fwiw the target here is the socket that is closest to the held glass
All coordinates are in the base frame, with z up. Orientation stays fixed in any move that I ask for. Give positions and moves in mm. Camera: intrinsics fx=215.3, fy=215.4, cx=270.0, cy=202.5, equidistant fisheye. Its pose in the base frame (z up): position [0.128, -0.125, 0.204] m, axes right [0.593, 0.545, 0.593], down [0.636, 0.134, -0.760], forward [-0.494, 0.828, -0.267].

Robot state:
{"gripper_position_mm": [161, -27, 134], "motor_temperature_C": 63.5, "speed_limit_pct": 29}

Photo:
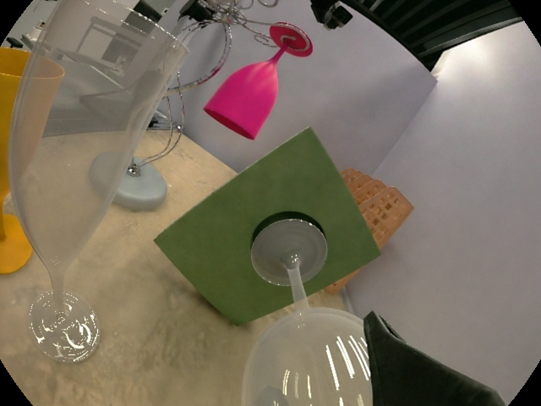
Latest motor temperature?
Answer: 63.5 C
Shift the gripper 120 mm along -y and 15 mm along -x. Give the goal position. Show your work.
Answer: Now at [161, -27, 134]
Move by [-15, -120, 0]
x: 161 - 15 = 146
y: -27 - 120 = -147
z: 134 + 0 = 134
Answer: [146, -147, 134]
